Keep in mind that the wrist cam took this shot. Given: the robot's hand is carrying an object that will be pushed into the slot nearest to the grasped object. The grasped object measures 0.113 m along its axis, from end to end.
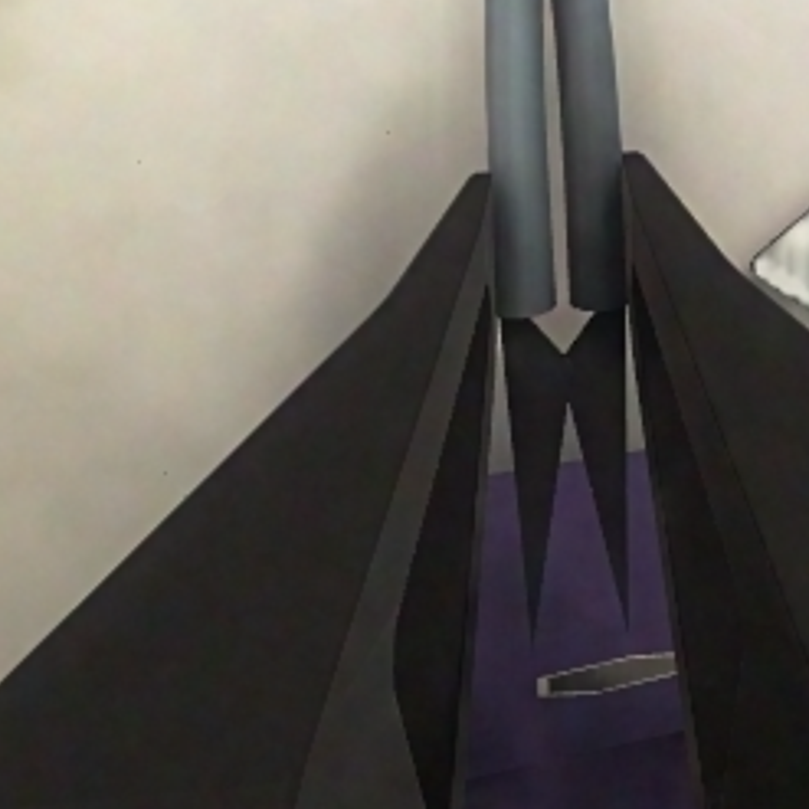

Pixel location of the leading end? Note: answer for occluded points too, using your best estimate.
(580, 640)
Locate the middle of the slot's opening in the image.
(615, 674)
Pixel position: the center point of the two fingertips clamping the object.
(557, 196)
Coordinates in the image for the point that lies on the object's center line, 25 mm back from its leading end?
(569, 434)
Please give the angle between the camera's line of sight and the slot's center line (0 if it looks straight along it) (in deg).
54 deg
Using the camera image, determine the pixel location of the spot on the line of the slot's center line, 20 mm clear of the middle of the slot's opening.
(604, 505)
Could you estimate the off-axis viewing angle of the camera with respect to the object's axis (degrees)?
57 deg
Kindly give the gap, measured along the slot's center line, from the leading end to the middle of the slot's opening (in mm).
2.6 mm
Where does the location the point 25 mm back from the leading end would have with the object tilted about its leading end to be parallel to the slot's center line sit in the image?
(569, 437)
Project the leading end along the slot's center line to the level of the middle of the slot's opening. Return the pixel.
(581, 662)
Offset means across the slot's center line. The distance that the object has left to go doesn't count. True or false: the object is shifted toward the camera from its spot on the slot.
False
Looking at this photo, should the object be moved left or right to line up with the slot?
It should be moved right.
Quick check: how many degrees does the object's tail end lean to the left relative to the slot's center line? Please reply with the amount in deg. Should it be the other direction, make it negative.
0
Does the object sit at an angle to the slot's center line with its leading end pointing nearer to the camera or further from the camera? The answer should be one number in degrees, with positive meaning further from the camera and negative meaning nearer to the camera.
-2
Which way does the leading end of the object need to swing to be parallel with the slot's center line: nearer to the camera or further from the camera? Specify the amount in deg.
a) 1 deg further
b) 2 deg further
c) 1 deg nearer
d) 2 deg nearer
b
